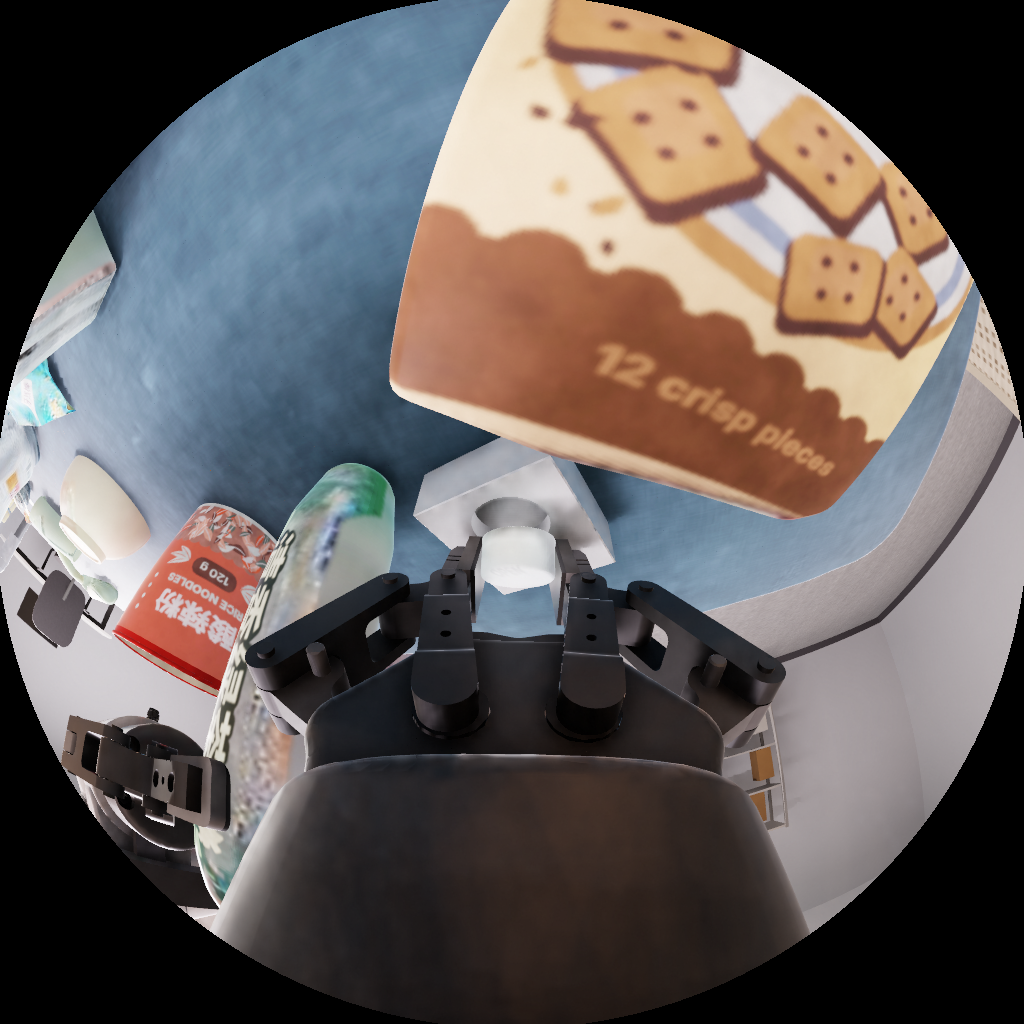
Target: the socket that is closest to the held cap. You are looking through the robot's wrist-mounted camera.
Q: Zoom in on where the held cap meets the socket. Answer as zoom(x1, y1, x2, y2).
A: zoom(430, 450, 600, 620)
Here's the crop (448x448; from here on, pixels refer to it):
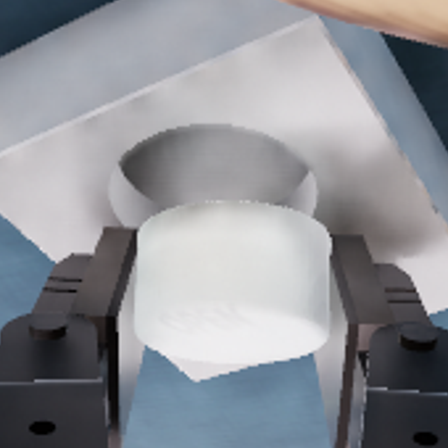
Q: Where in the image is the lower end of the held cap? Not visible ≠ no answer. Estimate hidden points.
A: (234,240)
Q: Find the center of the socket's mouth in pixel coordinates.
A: (212,198)
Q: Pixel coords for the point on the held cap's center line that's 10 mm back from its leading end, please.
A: (232,300)
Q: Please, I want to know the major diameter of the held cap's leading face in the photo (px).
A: 192
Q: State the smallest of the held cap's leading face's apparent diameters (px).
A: 74
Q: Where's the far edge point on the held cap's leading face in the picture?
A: (232,273)
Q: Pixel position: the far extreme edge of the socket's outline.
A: (212,260)
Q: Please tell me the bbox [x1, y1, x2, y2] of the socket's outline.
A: [109, 123, 317, 260]
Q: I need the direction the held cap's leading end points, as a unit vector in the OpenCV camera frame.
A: [0.03, -0.89, 0.45]
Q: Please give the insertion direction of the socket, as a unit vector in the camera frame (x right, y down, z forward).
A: [0.02, -0.73, 0.68]
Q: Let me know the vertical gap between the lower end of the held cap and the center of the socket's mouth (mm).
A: 6.3
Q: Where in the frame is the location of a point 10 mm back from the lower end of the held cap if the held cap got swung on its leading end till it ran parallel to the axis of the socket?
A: (233,292)
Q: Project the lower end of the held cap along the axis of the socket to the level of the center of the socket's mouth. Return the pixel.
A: (234,210)
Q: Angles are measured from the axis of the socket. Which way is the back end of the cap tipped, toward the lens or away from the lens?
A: Away from the lens
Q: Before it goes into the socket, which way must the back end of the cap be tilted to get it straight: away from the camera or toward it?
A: The back end must be tilted 15.8° toward the camera.
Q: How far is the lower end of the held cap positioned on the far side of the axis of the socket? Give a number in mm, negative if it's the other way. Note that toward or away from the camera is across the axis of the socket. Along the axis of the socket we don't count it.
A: 2.9
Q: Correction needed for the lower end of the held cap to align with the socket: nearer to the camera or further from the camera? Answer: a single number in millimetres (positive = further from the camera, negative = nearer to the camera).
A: -2.9
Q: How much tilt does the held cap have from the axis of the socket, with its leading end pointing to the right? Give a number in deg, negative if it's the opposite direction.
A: 0.5
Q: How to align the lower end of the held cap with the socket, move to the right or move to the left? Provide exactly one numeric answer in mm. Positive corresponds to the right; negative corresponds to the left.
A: -3.5
